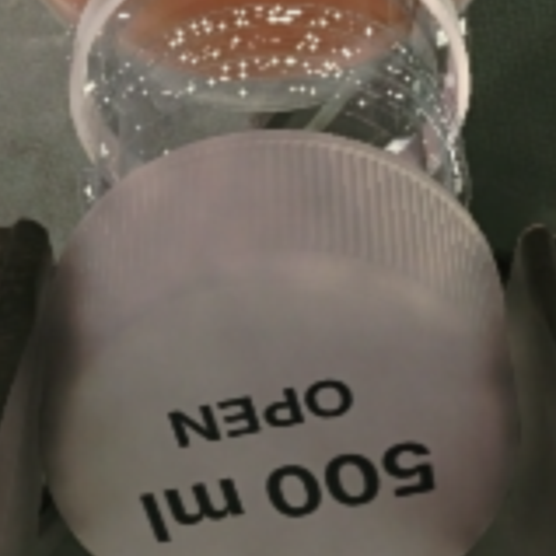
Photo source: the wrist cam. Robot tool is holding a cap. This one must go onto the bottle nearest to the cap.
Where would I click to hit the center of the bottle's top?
(270, 222)
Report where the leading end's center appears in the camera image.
(275, 324)
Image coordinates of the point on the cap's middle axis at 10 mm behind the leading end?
(277, 420)
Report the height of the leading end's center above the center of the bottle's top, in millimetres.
8.2 mm
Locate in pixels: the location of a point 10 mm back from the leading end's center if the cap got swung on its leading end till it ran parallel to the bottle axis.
(279, 441)
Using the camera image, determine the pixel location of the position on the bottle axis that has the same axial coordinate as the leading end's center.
(273, 308)
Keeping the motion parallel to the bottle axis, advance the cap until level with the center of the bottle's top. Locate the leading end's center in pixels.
(271, 238)
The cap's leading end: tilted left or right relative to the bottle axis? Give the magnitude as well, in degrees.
0°
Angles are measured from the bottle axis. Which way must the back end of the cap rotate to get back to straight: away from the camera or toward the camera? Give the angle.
Away from the camera, 11°
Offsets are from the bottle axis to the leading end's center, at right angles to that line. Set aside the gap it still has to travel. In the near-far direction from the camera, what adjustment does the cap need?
Move it nearer the camera.
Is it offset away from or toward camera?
Away
